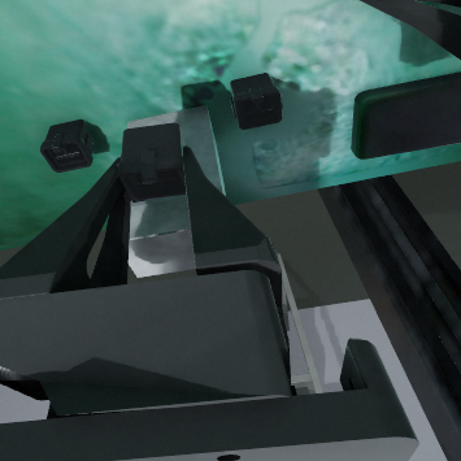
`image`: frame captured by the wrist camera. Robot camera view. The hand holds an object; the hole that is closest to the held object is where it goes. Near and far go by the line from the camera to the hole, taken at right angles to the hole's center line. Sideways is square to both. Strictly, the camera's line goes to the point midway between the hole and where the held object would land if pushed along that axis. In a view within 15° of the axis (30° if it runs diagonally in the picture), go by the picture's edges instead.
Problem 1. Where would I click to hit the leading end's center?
(161, 175)
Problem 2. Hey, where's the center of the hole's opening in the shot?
(157, 180)
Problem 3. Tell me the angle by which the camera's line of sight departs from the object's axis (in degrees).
28°
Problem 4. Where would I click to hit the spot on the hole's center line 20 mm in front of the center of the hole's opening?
(148, 158)
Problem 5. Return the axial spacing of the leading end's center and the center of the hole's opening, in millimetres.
26.5 mm
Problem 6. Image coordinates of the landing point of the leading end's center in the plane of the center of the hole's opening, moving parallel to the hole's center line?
(174, 206)
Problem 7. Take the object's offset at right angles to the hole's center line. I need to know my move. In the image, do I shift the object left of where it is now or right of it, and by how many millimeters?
Left of it, 3.1 mm
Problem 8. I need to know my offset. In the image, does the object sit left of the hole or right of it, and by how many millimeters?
Right of it, 3.1 mm
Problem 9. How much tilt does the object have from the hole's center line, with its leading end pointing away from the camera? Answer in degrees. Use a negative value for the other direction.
13
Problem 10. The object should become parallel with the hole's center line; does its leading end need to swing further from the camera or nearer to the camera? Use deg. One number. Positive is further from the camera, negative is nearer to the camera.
-13
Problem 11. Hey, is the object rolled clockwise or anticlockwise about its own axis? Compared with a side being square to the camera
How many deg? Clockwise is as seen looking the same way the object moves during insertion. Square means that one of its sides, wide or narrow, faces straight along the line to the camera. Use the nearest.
clockwise, 21°
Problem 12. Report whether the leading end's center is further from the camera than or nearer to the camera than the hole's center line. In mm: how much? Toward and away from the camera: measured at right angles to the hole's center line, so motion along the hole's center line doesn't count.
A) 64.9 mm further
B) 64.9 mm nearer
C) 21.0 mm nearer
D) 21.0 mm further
C
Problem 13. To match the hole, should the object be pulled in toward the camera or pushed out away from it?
Pushed out
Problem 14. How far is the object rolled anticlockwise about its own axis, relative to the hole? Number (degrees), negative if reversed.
-2
